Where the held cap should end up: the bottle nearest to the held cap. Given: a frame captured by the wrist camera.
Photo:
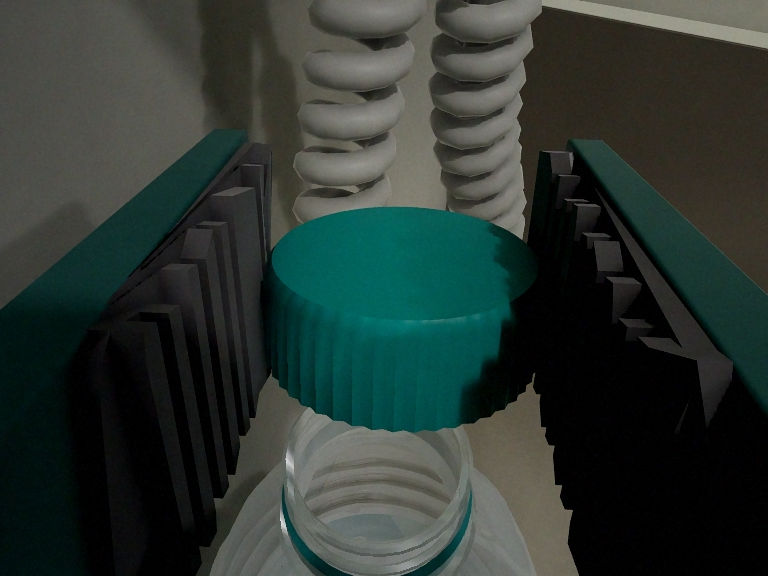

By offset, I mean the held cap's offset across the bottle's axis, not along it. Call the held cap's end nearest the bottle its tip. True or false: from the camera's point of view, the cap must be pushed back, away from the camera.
False
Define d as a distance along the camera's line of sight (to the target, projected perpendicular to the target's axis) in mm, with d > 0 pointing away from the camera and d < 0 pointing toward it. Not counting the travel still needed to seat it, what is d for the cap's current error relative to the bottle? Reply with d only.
2.6
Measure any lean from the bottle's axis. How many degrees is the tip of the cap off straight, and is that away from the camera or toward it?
21°, toward the camera
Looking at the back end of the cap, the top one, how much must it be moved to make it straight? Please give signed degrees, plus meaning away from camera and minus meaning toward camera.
-21°
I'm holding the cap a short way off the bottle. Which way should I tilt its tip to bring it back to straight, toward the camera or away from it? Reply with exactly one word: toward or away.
away
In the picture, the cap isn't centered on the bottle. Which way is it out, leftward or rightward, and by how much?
Rightward, 2.4 mm
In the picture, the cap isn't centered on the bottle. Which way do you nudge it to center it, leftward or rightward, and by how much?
Leftward, 2.4 mm
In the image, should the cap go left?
Yes
